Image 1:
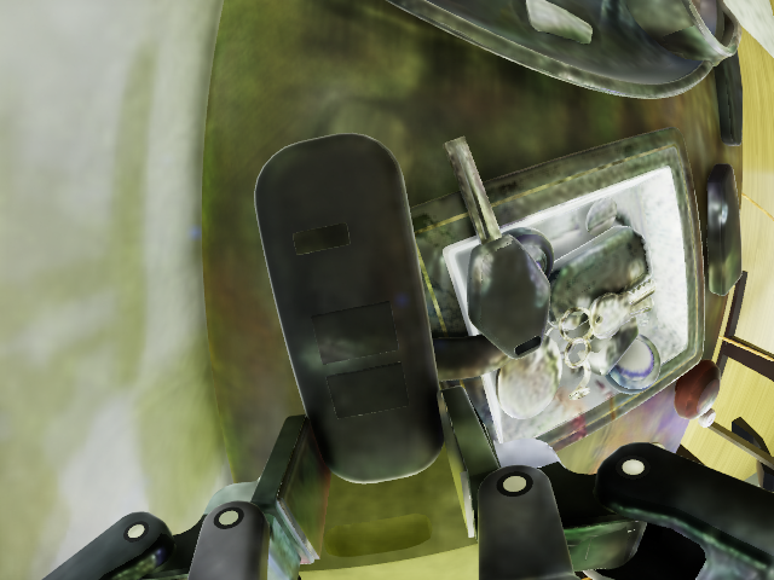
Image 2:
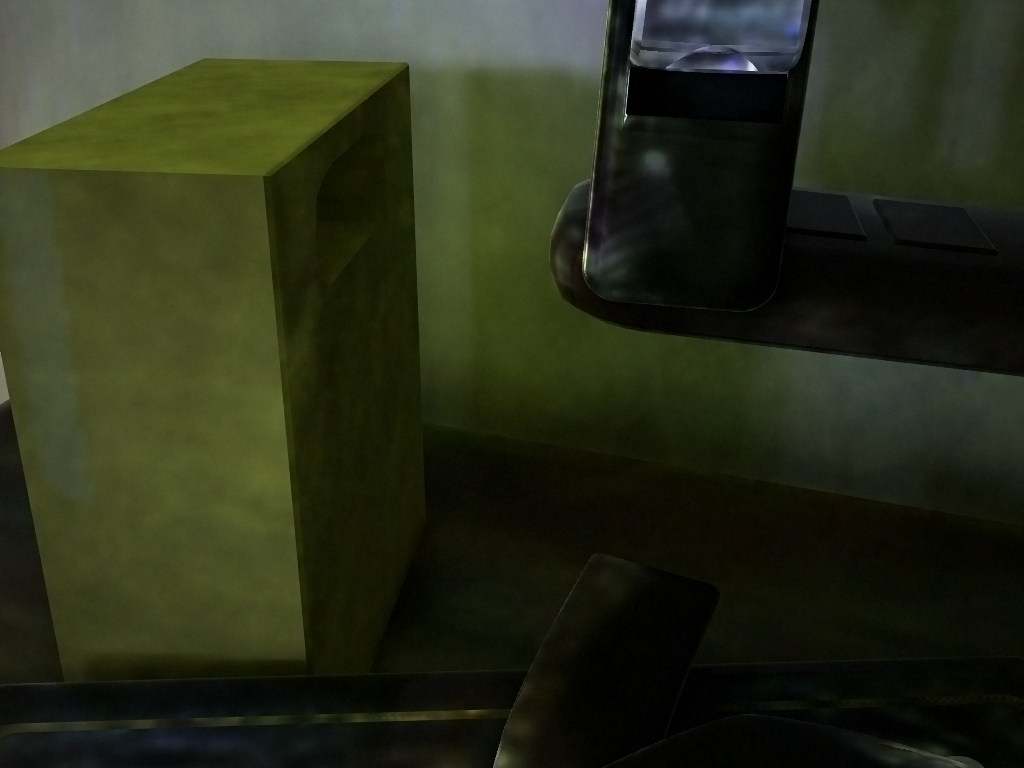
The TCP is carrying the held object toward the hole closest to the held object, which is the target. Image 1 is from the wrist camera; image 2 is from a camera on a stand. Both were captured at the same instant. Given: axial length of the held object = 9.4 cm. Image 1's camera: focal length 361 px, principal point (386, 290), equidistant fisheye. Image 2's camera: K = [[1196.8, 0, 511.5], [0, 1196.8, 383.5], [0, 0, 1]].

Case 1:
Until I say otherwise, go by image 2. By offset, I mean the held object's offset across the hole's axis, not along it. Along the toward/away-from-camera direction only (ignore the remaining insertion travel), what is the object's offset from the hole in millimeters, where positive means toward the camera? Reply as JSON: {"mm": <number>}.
{"mm": 9.0}
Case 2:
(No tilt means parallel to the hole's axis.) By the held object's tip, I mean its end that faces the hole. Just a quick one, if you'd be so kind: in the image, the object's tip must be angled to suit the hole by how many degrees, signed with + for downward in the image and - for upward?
+4°
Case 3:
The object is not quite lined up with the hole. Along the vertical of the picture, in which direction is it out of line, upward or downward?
Downward
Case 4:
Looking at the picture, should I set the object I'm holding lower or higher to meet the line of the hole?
higher
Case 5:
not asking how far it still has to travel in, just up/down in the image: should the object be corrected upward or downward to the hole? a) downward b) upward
b
